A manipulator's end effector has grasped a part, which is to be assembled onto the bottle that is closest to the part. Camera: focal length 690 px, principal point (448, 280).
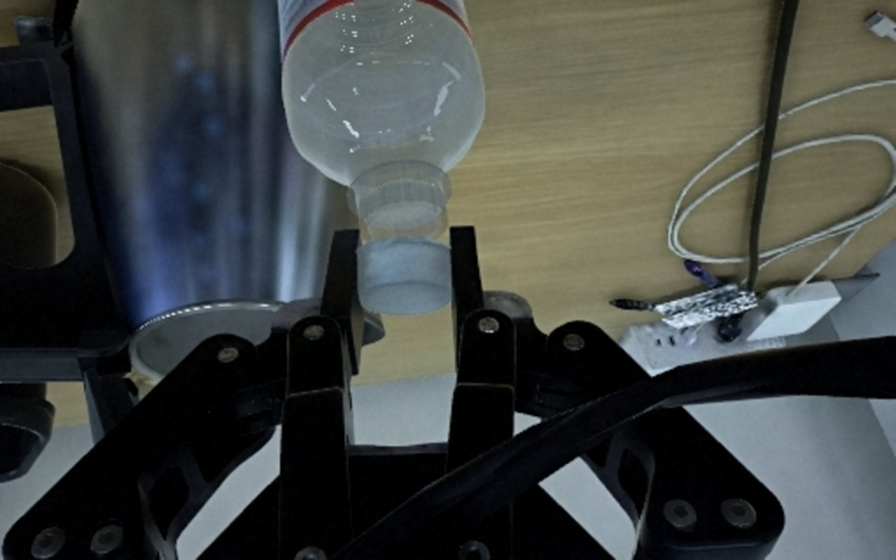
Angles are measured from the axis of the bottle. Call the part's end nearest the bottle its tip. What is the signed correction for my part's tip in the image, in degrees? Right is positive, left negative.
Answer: -6°
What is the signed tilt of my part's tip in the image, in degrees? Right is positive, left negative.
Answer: 6°
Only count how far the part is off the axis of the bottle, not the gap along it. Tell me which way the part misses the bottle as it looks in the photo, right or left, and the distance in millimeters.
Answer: Left, 1.4 millimeters
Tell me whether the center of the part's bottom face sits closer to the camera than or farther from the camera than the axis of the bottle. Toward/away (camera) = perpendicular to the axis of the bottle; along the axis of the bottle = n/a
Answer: closer
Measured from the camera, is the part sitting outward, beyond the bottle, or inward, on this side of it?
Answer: Inward
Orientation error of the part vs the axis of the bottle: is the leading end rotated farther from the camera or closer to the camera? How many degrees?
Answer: closer, 6 deg
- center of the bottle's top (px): (405, 228)
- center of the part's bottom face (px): (404, 258)
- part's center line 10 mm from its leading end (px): (405, 292)
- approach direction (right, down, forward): [-0.16, -0.87, 0.47]
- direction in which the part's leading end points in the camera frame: [-0.05, -0.92, 0.38]
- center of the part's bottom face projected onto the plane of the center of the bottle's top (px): (399, 224)
